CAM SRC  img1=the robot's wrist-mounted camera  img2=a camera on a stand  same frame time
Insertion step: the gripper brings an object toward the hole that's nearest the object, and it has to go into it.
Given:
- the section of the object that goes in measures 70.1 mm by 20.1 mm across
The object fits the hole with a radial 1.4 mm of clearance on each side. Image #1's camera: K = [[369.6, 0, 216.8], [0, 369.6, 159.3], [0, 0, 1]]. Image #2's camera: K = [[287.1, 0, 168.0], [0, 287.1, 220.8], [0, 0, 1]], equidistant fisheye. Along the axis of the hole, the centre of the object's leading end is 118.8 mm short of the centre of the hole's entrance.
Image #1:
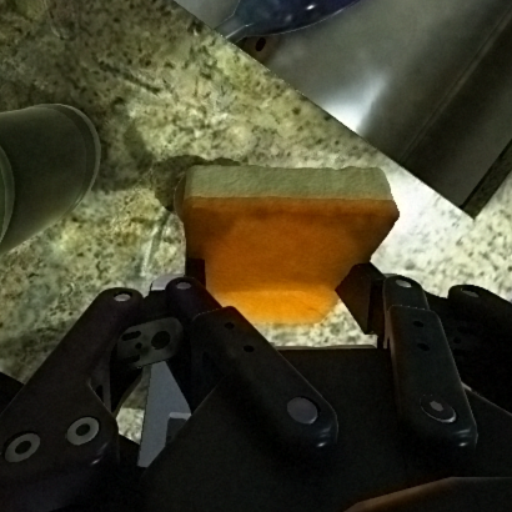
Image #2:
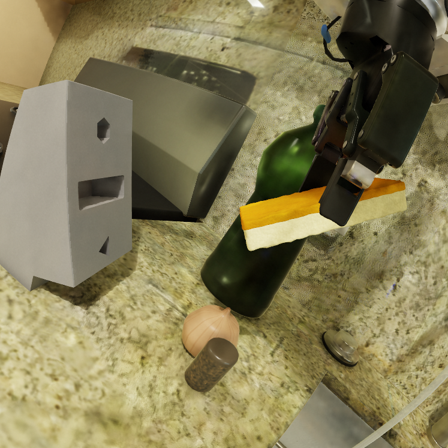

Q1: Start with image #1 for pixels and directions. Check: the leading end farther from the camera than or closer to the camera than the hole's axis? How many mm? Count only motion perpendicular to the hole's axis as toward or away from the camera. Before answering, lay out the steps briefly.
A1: Image #1: leading end at (257, 305), hole at (218, 433)
Image #2: leading end at (242, 225), hole at (103, 190)
Let g be the gap along the axis, d the offset away from image #1's camera, and s the offset to the right in image #1
s ≈ -0.7 mm
In image #1 it looks 61.9 mm out along the axis: 0.38 g + 0.92 d = 61.9
In image #2 it looks 98.4 mm out along the axis: 0.84 g - 0.11 d - 0.53 s = 98.4
Solving: g = 119.1 mm, d = 18.1 mm
=> farther, 18.1 mm
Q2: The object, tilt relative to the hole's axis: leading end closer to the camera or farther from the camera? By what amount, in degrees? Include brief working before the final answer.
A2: If it were straight, the object would be seen about 38° from end-on
It's seen about 19° from end-on
Its rear end leans 38 - 19 = 19° closer to the camera, so its leading end points farther from the camera
=> farther, 19°
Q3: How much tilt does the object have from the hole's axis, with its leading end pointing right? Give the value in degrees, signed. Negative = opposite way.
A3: 1
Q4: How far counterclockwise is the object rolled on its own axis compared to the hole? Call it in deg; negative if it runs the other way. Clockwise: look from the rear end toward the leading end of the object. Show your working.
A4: Across its leading end, its midline runs from (198, 304) to (316, 307)
Matched to the hole, that would run from (198, 304) to (316, 306)
So it's rolled about 1° clockwise
=> -1
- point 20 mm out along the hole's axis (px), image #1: (223, 419)
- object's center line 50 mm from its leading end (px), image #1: (267, 269)
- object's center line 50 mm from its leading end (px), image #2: (307, 209)
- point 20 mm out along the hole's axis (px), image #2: (124, 192)
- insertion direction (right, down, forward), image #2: [-0.94, -0.10, 0.33]
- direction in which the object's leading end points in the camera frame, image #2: [-0.93, 0.23, 0.27]
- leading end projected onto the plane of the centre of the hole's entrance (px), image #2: (100, 211)
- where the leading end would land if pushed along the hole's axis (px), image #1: (226, 406)
